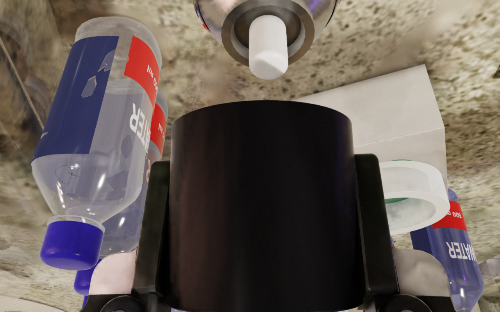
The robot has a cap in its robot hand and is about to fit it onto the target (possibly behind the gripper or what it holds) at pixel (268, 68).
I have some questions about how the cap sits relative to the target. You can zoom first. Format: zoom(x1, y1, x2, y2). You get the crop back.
zoom(110, 0, 410, 300)
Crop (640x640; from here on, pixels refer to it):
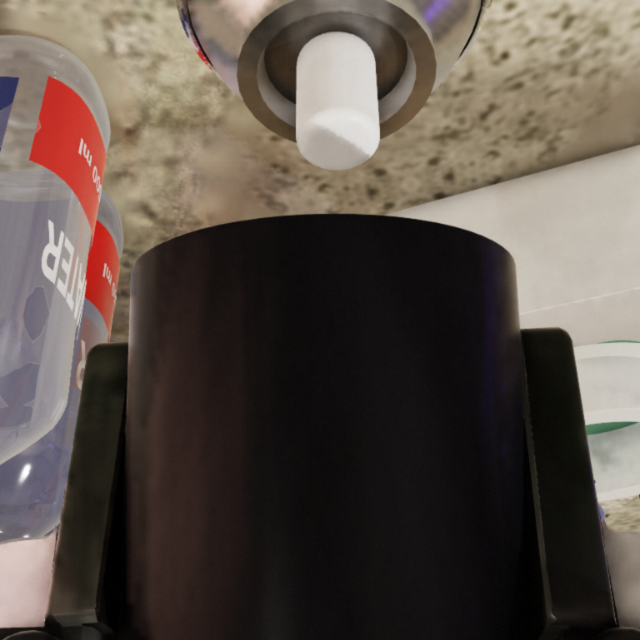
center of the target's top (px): (338, 145)
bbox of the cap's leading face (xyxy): [131, 211, 514, 324]
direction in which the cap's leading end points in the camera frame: [-0.01, -0.97, 0.23]
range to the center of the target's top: 12.5 cm
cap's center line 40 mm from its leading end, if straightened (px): (326, 570)
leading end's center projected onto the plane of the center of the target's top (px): (321, 175)
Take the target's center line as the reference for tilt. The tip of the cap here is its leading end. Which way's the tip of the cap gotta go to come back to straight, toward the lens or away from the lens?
Away
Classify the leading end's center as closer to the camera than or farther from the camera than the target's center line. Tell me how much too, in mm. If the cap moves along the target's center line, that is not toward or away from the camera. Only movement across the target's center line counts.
farther, 6 mm
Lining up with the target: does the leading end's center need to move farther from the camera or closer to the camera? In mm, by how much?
closer, 6 mm
